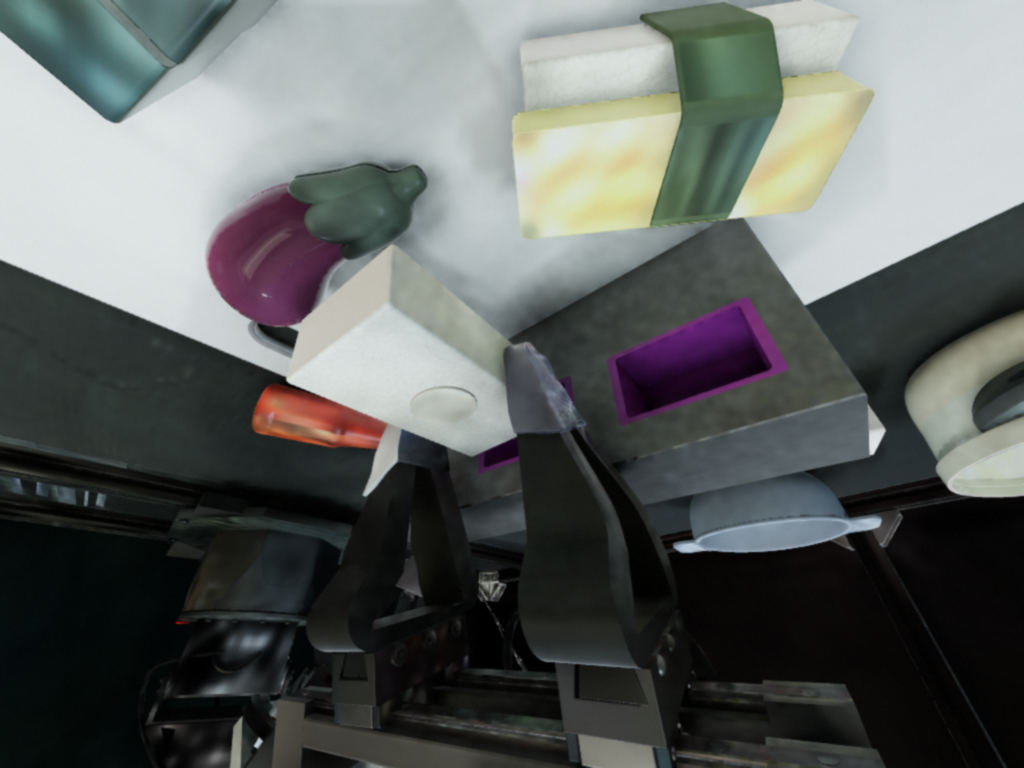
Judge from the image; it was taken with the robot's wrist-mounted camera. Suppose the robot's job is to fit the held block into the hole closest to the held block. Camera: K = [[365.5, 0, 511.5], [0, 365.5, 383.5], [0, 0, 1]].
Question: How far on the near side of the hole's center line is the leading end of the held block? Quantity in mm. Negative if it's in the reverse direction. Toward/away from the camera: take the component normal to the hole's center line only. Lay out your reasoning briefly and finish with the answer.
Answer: Leading end at [507, 414], hole at [523, 425]
Gap along the axis ≈ 11.6 mm
Pushed straight in, it lands at [525, 426]
Its miss has a component of 2.7 px to the near side
Scale that way ≈ 1.72 px/mm
Offset = 2.7 / 1.72 = 1.6 mm
So: +1.6

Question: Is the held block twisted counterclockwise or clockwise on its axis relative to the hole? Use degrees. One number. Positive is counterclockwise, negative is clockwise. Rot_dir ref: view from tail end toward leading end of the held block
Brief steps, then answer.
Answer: Across its leading end, its midline runs from [469, 433] to [550, 393]
Matched to the hole, that would run from [469, 428] to [551, 398]
So it's rolled about 6° counterclockwise
So: +6

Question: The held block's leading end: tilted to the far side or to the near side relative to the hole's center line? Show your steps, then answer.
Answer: Leading end at [507, 414]
50 mm back along its center line: [406, 354]
If it were straight, that would be at [401, 345]
The difference has a component of 8.1 px to the near side
At about 1.36 px/mm, that's 8.1 / 1.36 = 6.0 mm
Its tail end leans asin(6.0 / 50) = 7° that way, so its leading end points to the far side
So: Far side

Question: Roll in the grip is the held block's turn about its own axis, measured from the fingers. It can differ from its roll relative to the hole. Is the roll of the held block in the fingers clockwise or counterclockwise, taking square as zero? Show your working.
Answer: Across its leading end, its midline runs from [469, 433] to [550, 393]
Square in the fingers, that would run from [469, 428] to [551, 398]
So it's rolled about 6° counterclockwise
So: Counterclockwise

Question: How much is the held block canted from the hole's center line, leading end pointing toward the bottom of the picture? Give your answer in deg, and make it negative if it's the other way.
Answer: -1

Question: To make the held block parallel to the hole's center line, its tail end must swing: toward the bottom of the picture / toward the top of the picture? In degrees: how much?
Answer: Up, 1 degree

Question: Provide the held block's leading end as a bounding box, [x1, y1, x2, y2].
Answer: [467, 369, 556, 458]

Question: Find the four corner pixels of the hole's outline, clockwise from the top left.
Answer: [486, 415], [564, 381], [570, 438], [483, 468]

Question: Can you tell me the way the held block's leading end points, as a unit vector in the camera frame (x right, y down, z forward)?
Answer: [0.57, 0.40, 0.72]

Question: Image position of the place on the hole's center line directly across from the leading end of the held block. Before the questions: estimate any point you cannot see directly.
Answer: [505, 413]
